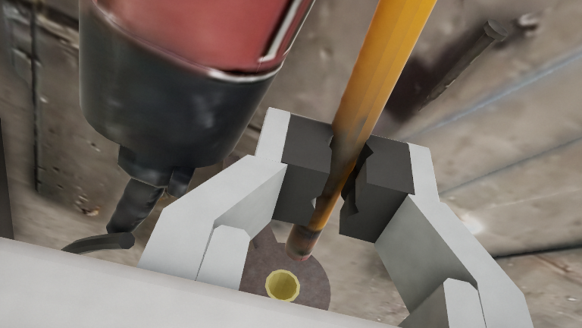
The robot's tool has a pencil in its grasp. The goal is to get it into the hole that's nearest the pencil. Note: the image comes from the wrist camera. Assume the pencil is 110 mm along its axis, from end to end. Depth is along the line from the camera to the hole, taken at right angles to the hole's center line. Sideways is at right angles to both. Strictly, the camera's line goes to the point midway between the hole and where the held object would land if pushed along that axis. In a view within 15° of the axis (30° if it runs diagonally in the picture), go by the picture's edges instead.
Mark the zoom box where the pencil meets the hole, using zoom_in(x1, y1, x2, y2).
zoom_in(210, 138, 400, 328)
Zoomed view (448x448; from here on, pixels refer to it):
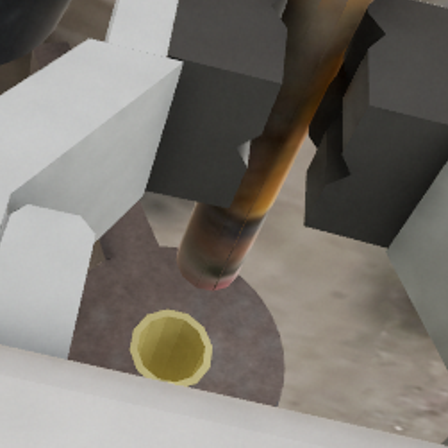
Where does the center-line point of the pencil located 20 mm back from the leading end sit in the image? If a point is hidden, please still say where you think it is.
(242, 182)
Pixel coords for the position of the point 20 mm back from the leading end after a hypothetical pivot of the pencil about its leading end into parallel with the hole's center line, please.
(240, 181)
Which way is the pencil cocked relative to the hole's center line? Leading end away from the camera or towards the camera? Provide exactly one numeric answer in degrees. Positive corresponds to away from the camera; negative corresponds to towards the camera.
0
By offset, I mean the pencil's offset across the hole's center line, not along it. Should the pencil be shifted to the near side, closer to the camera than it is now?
No
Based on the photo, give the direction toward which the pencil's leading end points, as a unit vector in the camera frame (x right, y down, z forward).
[-0.21, 0.65, 0.73]
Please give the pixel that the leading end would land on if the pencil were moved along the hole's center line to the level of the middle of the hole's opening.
(161, 372)
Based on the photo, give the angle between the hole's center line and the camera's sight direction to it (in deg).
27
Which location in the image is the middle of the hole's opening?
(171, 348)
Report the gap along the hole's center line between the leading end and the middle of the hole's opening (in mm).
32.1
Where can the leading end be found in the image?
(204, 268)
